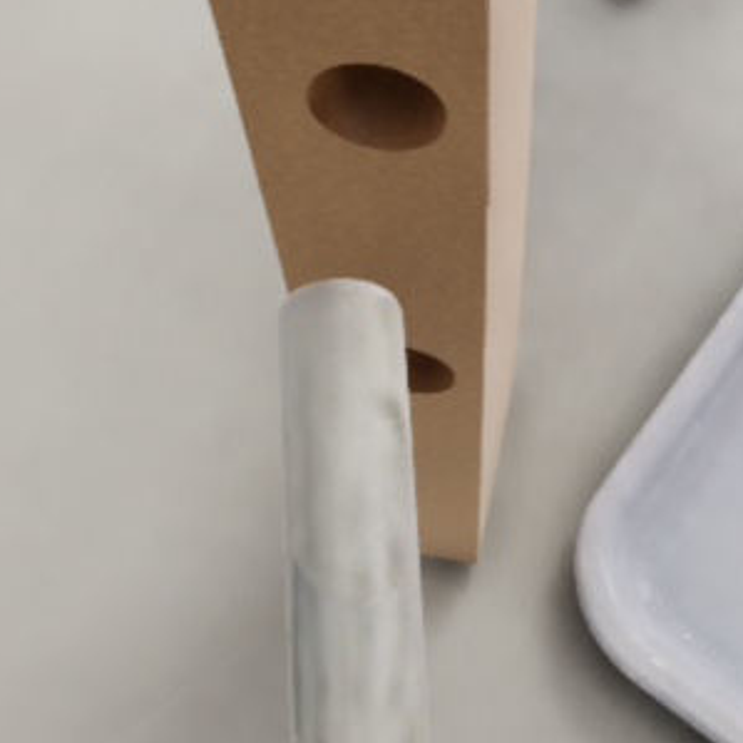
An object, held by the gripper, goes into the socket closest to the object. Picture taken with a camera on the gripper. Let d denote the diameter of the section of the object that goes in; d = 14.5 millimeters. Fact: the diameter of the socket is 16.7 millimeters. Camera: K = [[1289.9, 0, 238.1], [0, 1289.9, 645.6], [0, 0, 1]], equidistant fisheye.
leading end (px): (338, 298)
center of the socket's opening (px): (376, 108)
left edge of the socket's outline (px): (306, 91)
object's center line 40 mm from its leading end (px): (354, 640)
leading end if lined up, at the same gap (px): (339, 259)
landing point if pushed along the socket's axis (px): (374, 152)
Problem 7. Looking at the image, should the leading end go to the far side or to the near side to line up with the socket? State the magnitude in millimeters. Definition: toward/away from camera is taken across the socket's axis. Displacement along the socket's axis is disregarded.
near side, 9 mm
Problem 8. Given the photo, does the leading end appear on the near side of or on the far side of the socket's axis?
far side
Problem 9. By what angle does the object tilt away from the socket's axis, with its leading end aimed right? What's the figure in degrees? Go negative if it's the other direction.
-15
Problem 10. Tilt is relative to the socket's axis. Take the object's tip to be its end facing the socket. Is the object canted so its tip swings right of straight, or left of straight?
Left
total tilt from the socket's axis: 15°
